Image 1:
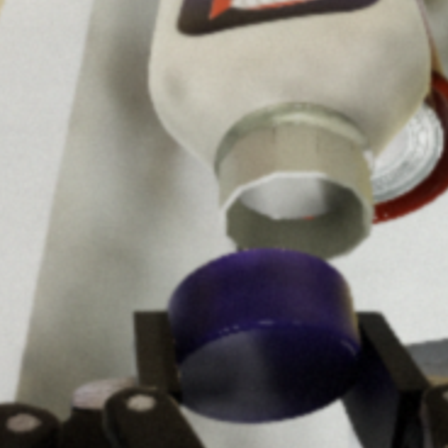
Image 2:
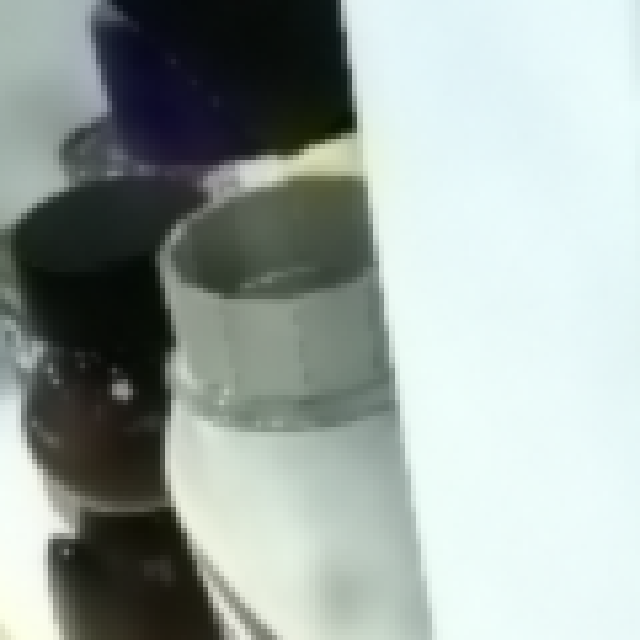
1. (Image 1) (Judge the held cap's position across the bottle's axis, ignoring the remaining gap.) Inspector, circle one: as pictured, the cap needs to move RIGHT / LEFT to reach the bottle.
Right

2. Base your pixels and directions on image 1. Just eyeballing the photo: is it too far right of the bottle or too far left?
It's too far left.

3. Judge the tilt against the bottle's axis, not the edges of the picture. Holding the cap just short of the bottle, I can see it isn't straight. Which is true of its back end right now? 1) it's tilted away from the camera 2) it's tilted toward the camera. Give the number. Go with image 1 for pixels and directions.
2

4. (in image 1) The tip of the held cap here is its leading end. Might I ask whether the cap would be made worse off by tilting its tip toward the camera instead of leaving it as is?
No

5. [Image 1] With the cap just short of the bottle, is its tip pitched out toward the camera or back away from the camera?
Back away from the camera

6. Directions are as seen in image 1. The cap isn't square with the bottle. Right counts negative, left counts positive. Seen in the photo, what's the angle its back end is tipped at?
-6°

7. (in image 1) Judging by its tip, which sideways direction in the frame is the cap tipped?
Left
